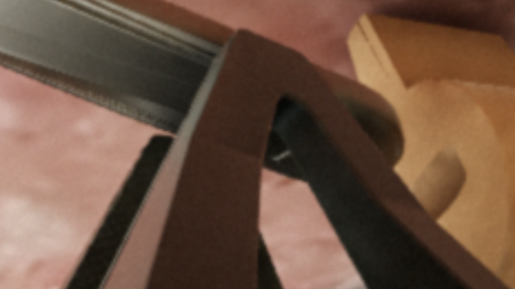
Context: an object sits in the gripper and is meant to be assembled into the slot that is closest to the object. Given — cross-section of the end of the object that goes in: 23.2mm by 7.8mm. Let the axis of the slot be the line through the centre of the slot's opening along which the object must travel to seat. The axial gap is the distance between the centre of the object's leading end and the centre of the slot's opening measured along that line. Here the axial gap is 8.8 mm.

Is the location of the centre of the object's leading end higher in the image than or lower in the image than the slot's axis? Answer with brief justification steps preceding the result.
Leading end at [392, 158], slot at [425, 200]
Gap along the axis ≈ 8.8 mm
Pushed straight in, it lands at [430, 162]
Its miss has a component of 38.8 px up in the image
Scale that way ≈ 5.29 px/mm
Offset = 38.8 / 5.29 = 7.3 mm
Answer: Higher
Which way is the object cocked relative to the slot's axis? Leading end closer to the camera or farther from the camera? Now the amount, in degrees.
Farther, 3 deg
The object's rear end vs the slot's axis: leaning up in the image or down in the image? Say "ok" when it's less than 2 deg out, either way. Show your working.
Leading end at [392, 158]
50 mm back along its center line: [158, 63]
If it were straight, that would be at [136, 137]
The difference has a component of 75.0 px up in the image
At about 6.14 px/mm, that's 75.0 / 6.14 = 12.2 mm
Its rear end leans asin(12.2 / 50) = 14° that way, so its leading end points down in the image
Answer: Up
